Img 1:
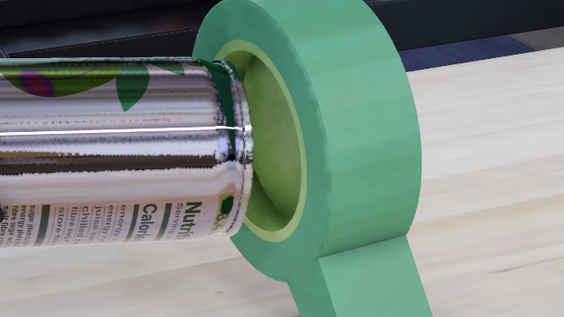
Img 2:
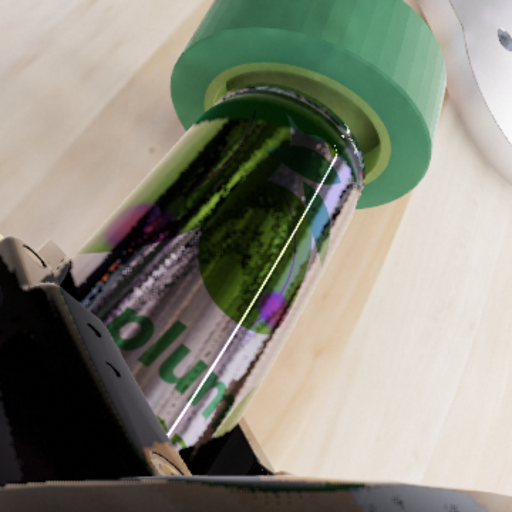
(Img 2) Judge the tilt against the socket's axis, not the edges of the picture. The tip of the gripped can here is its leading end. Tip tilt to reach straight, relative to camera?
11° toward the camera.

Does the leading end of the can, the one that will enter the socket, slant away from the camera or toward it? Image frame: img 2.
away

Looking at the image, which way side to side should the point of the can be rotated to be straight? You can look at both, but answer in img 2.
Left

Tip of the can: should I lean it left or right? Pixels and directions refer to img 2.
Left.
